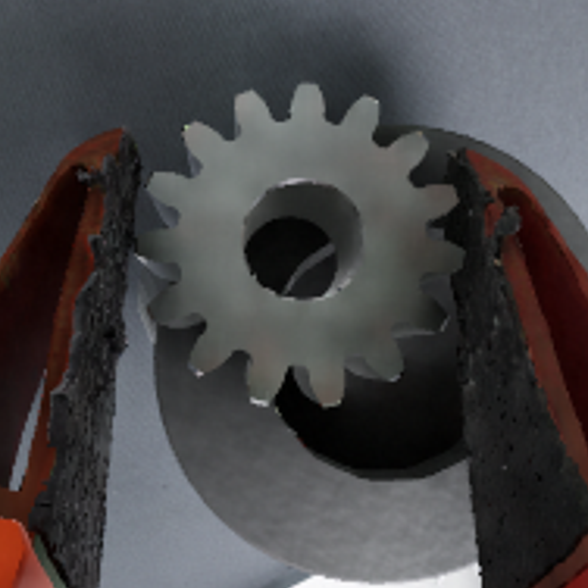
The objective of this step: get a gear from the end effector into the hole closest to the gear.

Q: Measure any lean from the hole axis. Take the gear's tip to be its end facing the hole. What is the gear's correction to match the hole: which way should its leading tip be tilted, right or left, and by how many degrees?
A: Right, 3 degrees
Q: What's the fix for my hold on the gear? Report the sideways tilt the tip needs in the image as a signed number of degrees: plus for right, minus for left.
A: 3°
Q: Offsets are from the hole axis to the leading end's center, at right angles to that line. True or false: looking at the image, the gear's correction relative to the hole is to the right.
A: True
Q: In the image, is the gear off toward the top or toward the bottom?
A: Top
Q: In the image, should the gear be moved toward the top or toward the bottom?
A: Bottom
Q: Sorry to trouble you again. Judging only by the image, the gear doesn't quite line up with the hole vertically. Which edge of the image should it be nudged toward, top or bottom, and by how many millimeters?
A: Bottom, 14.7 mm
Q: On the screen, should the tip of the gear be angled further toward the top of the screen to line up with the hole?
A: No
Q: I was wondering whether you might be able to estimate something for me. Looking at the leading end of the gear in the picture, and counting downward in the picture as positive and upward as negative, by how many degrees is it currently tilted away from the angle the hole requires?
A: -3°
